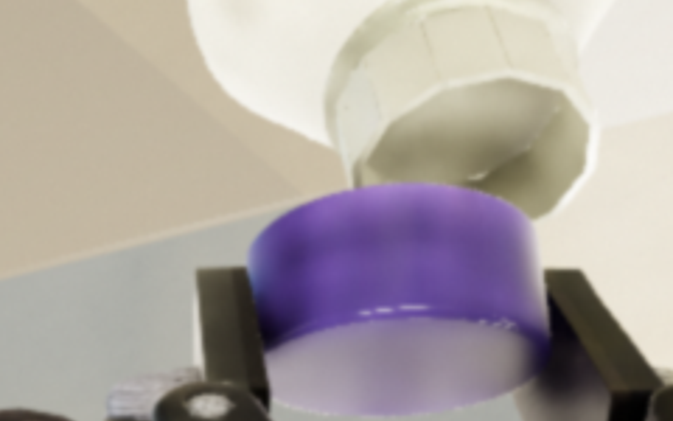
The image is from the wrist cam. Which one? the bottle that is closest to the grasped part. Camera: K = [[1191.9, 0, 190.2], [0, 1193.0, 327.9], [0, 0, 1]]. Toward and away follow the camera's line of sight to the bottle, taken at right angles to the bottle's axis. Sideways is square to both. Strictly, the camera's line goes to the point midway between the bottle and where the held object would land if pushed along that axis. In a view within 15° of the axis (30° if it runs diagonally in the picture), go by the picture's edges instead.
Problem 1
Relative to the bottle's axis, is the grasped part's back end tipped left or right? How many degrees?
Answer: Left, 10 degrees

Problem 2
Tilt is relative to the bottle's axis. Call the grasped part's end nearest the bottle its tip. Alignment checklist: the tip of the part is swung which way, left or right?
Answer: right

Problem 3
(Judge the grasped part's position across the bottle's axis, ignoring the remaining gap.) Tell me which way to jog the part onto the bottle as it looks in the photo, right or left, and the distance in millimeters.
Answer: Right, 15.0 millimeters

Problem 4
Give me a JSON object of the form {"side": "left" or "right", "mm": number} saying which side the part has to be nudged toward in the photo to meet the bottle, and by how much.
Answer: {"side": "right", "mm": 15.0}

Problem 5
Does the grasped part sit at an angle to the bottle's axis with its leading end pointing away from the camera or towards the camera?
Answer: Towards

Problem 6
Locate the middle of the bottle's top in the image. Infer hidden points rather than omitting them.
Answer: (475, 170)

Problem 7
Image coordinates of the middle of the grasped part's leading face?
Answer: (387, 253)

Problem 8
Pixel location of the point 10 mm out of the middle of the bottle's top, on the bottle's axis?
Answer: (491, 219)

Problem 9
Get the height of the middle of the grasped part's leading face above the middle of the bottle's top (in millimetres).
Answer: 12.9 mm
